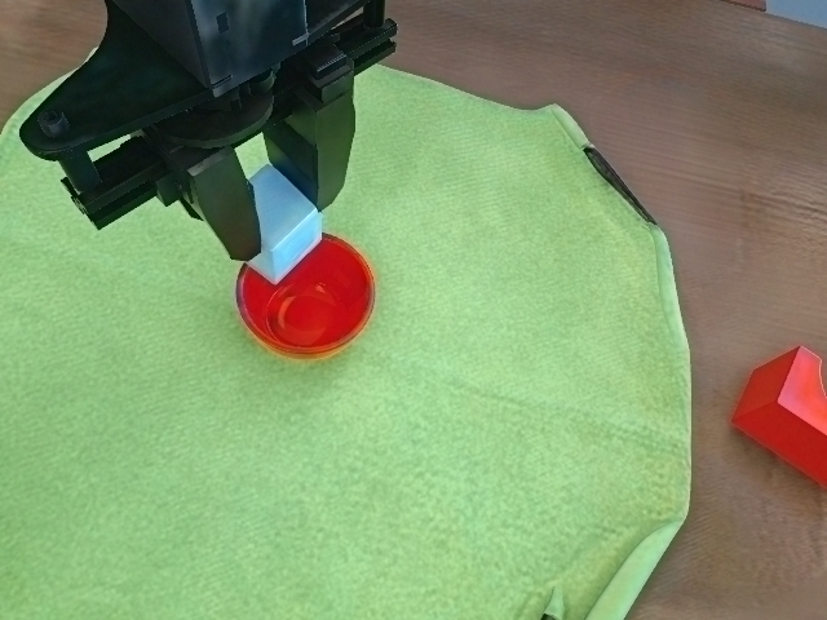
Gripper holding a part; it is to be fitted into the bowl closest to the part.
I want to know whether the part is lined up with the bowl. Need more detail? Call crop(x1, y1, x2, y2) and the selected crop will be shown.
crop(140, 140, 430, 430)
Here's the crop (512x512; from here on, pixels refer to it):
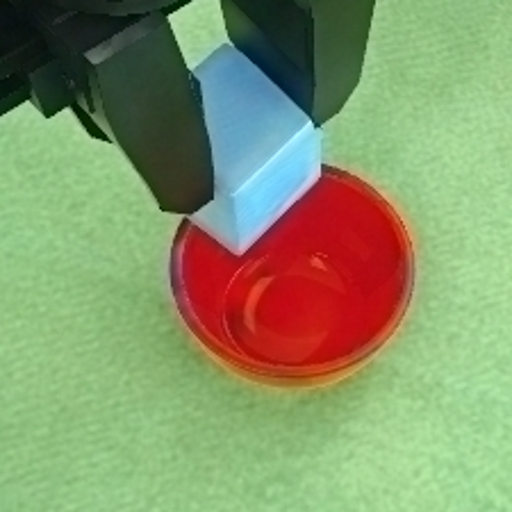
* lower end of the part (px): [236, 183]
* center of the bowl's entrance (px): [294, 263]
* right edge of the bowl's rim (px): [403, 260]
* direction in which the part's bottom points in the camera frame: [-0.14, 0.42, 0.90]
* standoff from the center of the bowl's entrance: 3.1 mm
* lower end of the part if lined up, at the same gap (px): [294, 256]
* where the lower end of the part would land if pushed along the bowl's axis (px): [236, 191]
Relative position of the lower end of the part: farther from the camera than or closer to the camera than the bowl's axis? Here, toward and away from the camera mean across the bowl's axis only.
farther
